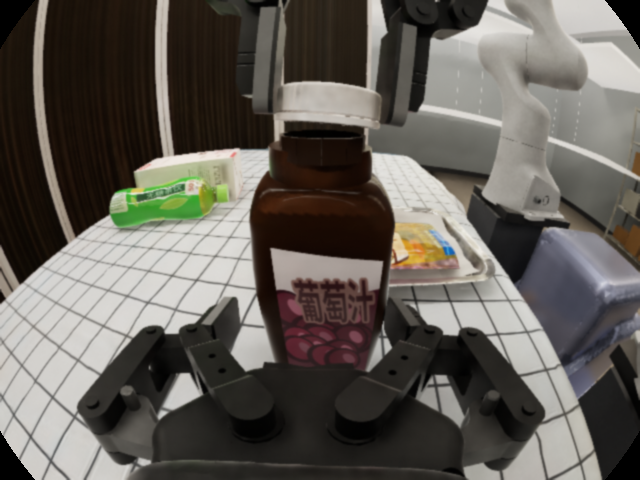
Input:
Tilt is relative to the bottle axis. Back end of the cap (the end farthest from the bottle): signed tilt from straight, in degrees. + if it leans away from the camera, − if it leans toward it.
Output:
5°
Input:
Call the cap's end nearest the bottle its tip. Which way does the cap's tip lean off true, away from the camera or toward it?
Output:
Toward
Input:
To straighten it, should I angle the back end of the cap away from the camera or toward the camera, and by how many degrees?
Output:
Toward the camera, 5 degrees
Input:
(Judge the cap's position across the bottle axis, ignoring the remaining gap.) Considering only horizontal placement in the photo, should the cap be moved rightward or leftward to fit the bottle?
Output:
It should be moved leftward.
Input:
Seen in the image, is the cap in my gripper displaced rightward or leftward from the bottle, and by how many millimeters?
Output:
Rightward, 1.7 mm
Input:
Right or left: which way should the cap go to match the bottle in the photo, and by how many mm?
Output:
Left, 1.7 mm
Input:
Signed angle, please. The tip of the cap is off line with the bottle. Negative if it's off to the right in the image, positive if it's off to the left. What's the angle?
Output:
4°
